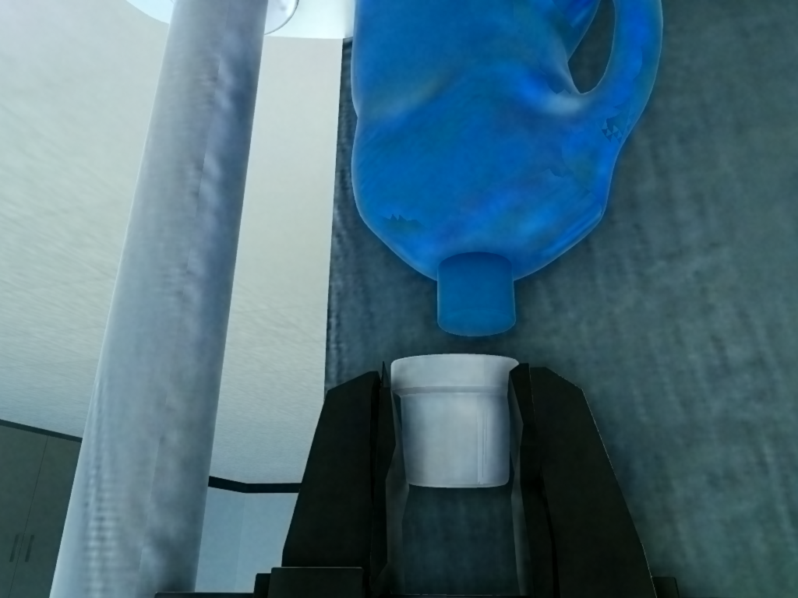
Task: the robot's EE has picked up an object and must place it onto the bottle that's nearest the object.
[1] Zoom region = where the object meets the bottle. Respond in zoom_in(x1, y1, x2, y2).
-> zoom_in(340, 270, 620, 550)
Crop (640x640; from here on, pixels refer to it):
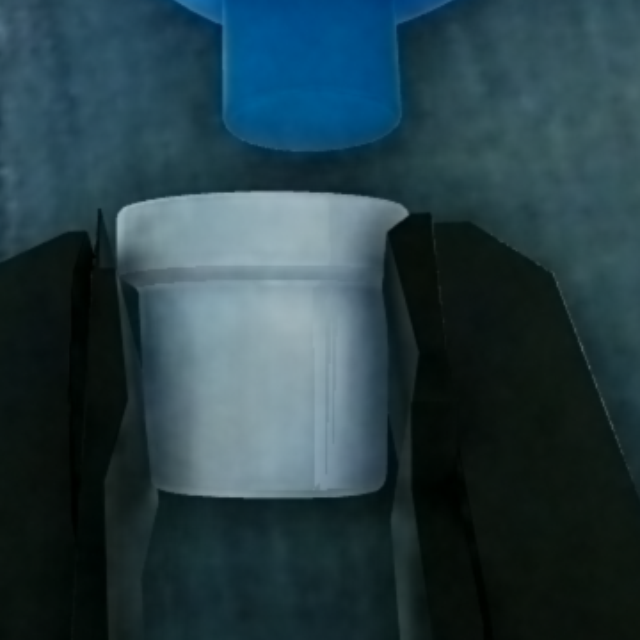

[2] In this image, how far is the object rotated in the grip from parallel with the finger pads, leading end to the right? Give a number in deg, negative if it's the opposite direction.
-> 0.9

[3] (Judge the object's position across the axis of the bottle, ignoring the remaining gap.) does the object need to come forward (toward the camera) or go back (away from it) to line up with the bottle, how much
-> forward, 3 mm

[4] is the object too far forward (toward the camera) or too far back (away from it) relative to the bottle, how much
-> too far back, 3 mm

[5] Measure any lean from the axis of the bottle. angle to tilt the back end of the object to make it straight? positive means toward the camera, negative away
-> +9.7°

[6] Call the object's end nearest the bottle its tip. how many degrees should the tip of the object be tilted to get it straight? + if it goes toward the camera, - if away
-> -9.7°

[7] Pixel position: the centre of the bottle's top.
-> [311, 123]

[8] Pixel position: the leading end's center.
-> [261, 210]

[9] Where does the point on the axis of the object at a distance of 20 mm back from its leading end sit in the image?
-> [265, 445]

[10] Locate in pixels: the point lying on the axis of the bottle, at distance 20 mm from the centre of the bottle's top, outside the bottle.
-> [318, 353]
